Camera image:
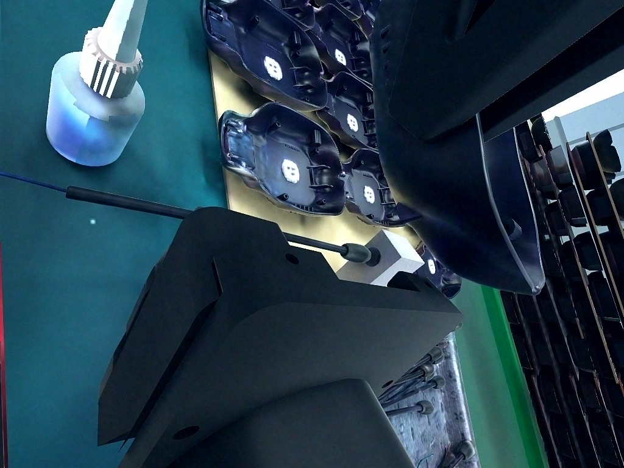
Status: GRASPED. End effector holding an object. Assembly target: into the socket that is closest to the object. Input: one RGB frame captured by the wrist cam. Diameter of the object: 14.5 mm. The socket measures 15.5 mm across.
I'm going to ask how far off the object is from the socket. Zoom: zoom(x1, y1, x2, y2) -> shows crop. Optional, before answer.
zoom(320, 200, 420, 300)
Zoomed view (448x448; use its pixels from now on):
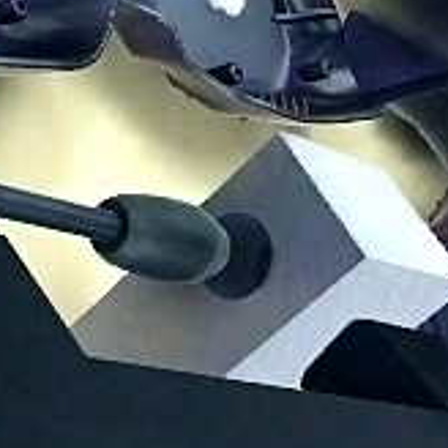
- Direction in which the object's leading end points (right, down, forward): [0.72, 0.18, 0.67]
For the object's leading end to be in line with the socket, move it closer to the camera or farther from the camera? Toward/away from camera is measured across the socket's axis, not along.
Closer
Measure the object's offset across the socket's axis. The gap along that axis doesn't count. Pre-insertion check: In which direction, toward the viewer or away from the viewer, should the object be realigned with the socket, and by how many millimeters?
Toward the viewer, 4.0 mm
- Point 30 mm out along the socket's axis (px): (127, 231)
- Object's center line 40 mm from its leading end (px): (57, 217)
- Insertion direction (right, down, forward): [0.71, 0.19, 0.67]
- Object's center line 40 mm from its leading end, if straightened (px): (59, 215)
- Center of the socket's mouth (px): (233, 255)
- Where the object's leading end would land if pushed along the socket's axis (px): (215, 251)
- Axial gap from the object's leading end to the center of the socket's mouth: 2.3 mm
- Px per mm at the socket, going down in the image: 5.7
